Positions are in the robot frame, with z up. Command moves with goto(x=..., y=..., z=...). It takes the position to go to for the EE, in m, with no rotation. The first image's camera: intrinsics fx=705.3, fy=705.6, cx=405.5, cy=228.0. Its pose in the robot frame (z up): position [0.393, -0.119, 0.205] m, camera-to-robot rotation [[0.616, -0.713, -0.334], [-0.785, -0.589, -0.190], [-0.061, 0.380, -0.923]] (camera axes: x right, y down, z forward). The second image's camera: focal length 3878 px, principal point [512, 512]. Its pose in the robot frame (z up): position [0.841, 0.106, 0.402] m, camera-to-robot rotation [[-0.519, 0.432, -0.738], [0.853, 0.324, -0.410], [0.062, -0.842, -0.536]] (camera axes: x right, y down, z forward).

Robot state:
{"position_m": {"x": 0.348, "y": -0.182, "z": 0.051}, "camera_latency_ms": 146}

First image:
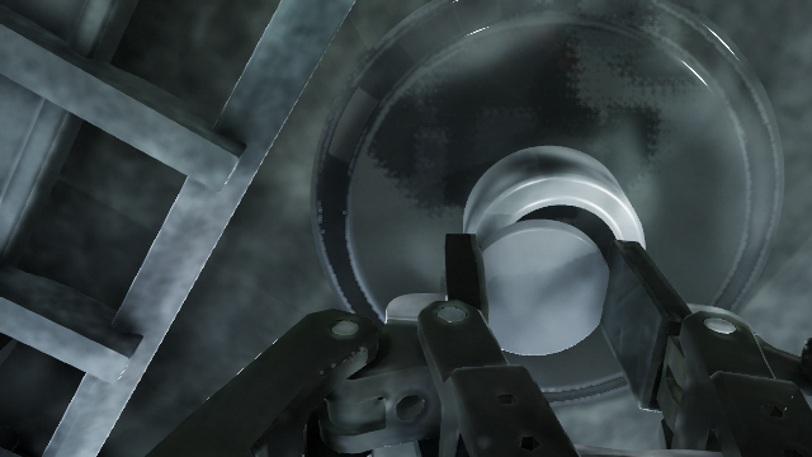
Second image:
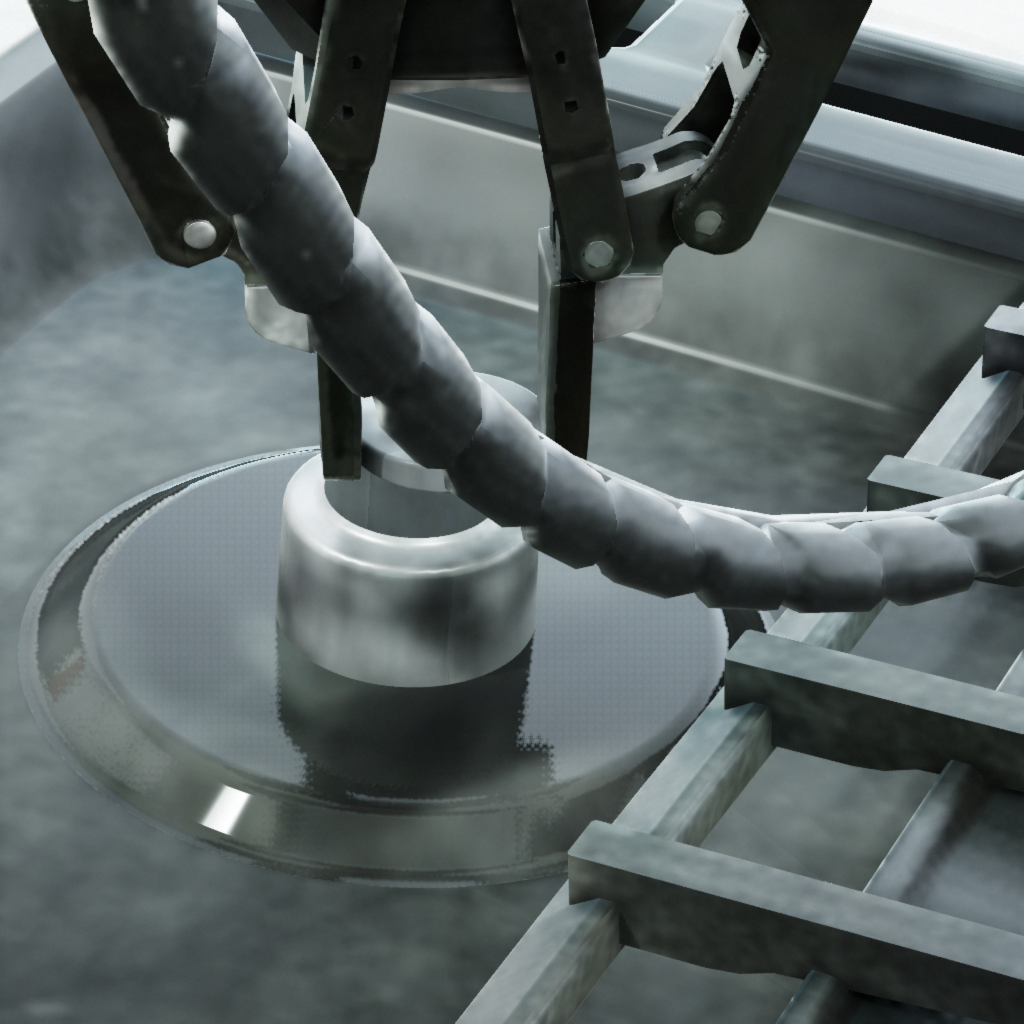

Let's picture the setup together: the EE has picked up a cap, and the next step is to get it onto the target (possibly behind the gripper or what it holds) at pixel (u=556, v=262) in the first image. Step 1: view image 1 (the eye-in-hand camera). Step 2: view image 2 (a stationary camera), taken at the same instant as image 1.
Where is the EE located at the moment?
{"x": 0.348, "y": -0.182, "z": 0.051}
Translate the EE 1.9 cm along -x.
goto(x=0.329, y=-0.182, z=0.051)
